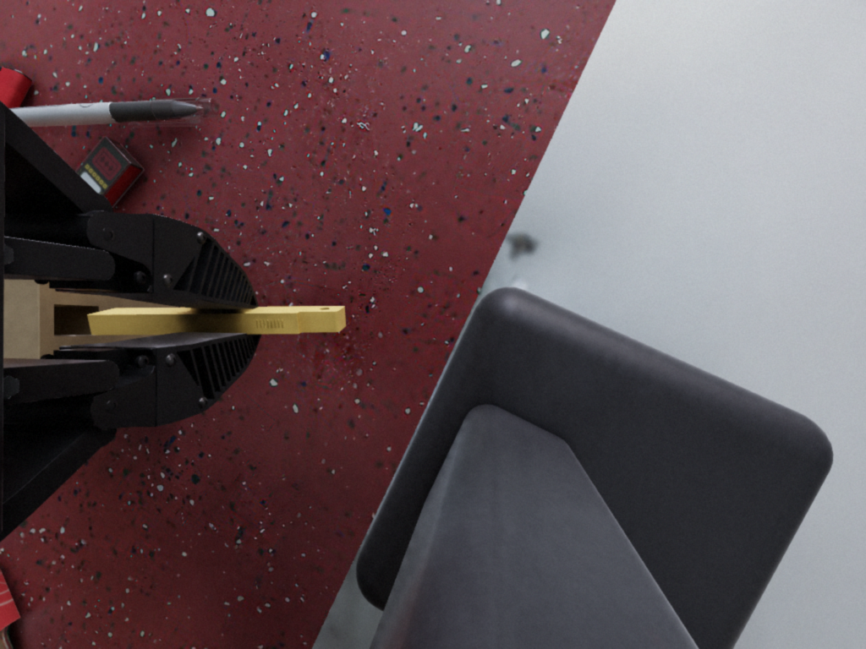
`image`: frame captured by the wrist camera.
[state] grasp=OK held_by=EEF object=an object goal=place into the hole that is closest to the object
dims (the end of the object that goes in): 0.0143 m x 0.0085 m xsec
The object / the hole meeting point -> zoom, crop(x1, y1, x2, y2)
crop(0, 190, 280, 470)
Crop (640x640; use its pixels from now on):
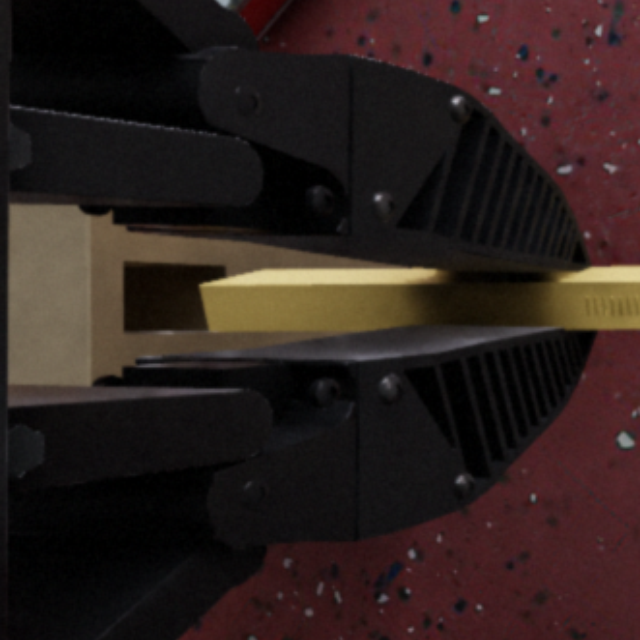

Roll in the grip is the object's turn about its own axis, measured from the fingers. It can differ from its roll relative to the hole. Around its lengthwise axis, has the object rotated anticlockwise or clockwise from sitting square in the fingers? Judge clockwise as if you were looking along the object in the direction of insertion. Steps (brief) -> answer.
Across its leading end, its midline runs from (230, 277) to (239, 321)
Square in the fingers, that would run from (234, 276) to (235, 322)
So it's rolled about 13° anticlockwise
So: anticlockwise

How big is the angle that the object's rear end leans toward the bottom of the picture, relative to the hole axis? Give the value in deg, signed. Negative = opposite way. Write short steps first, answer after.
Leading end at (235, 299)
50 mm back along its center line: (497, 297)
If it were straight, that would be at (481, 298)
The difference has a component of 0.3 px toward the top of the picture
At about 5.58 px/mm, that's 0.3 / 5.58 = 0.1 mm
Its rear end leans asin(0.1 / 50) = 0° that way
So: 0

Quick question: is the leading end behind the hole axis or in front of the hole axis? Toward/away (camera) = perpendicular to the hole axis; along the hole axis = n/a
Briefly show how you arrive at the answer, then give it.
Leading end at (235, 299), hole at (177, 298)
Gap along the axis ≈ 14.4 mm
Pushed straight in, it lands at (168, 300)
Its miss has a component of 9.3 px toward the viewer
Scale that way ≈ 5.43 px/mm
Offset = 9.3 / 5.43 = 1.7 mm
So: in front

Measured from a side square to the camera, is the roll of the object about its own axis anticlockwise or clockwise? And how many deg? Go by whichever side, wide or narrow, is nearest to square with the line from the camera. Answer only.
anticlockwise, 12°

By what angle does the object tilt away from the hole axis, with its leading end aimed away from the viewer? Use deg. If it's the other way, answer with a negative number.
-5

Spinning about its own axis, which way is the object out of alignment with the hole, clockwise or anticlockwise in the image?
It's out anticlockwise.
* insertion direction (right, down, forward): [-0.99, 0.00, 0.14]
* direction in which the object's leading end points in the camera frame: [-1.00, 0.01, 0.06]
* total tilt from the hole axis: 5°
